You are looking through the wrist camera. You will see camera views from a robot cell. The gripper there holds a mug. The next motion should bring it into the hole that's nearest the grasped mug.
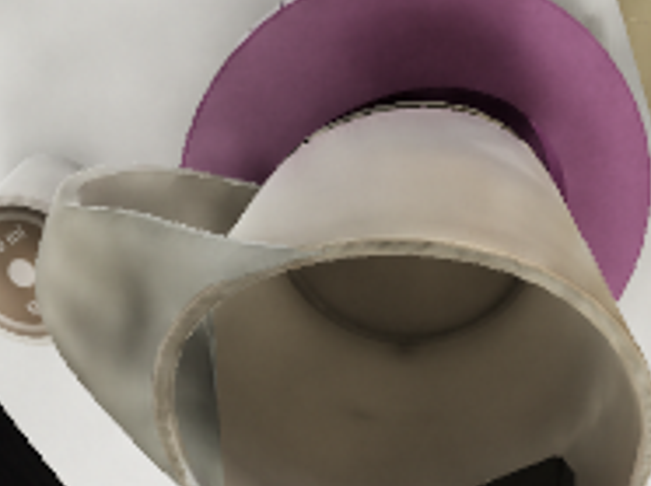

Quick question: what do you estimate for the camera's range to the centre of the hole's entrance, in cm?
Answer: 24.3 cm

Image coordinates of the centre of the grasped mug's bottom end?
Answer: [407, 227]

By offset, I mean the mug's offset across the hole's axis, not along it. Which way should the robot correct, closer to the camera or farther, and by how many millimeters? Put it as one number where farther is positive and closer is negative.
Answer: +2.0 mm

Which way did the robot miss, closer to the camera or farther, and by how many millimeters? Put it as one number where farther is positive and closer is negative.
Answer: -2.0 mm

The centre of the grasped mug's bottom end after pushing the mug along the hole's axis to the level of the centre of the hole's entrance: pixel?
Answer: [402, 214]

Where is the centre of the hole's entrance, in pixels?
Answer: [423, 213]

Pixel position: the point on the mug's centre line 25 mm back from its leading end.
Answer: [407, 261]

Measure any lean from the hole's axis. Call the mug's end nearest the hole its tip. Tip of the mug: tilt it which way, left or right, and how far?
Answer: 6° to the left

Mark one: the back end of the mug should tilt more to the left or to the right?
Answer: right

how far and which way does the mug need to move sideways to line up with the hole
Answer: 5.9 mm right

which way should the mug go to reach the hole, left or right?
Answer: right

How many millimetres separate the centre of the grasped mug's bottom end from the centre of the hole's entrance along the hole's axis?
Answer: Hard to tell at this size: probably 4 to 29 mm. A closer look would help.

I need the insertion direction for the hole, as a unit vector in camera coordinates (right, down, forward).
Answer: [-0.23, -0.23, 0.94]
